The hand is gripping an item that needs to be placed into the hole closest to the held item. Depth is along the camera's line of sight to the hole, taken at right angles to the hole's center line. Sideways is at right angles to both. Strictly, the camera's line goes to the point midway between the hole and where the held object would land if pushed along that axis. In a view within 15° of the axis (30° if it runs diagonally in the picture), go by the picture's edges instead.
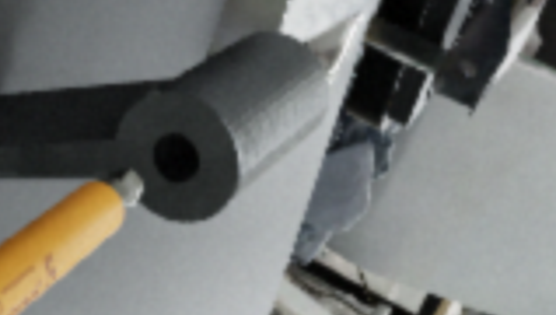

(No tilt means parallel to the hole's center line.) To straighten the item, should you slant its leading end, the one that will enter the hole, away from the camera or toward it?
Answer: toward

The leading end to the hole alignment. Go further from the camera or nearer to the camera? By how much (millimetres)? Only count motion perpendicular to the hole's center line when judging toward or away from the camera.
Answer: further, 8 mm

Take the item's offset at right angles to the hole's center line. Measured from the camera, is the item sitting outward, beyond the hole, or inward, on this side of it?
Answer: Inward
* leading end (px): (129, 183)
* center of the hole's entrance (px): (175, 158)
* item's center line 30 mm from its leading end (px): (42, 252)
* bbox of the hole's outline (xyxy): [152, 133, 199, 182]
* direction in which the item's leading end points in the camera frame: [0.36, -0.24, 0.90]
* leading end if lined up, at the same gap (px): (94, 216)
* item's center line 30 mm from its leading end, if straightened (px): (19, 260)
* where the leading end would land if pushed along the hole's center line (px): (207, 128)
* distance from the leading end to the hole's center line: 8 mm
